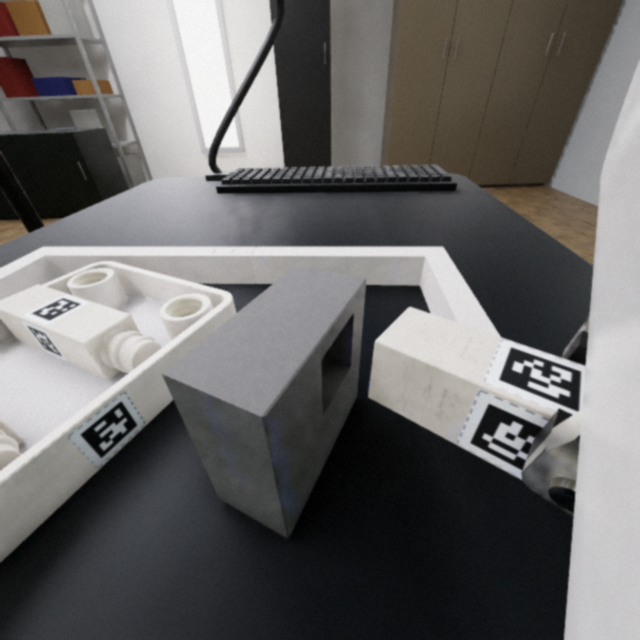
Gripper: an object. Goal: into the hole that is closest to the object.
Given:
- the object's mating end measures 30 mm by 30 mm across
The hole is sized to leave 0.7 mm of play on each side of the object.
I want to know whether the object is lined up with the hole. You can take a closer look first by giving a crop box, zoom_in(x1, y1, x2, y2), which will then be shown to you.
zoom_in(310, 200, 590, 480)
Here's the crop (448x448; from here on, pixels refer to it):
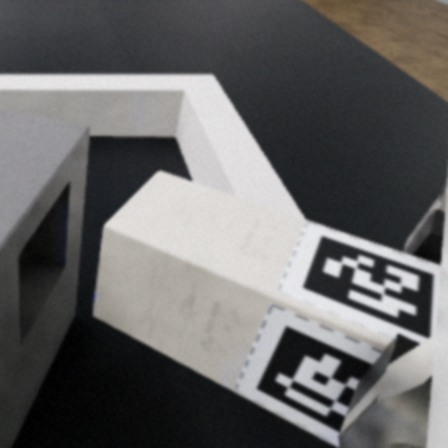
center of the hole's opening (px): (45, 262)
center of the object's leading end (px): (124, 241)
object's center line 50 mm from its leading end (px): (343, 336)
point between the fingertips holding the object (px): (433, 351)
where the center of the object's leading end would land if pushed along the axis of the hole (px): (65, 224)
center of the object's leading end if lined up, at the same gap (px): (108, 281)
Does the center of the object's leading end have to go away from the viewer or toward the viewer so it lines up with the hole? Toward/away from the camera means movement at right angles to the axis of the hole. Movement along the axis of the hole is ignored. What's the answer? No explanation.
toward
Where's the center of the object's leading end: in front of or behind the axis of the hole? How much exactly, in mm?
behind, 8.8 mm
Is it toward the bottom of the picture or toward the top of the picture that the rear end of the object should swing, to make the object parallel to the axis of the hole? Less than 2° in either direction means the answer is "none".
up
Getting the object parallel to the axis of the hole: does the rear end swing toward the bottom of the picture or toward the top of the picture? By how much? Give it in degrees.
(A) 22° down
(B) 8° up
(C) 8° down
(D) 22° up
B
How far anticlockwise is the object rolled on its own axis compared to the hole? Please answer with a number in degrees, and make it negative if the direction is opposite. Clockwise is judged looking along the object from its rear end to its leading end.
-2
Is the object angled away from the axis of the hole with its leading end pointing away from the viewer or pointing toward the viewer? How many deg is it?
away, 8°
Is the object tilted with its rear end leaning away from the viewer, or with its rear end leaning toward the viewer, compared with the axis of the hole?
toward
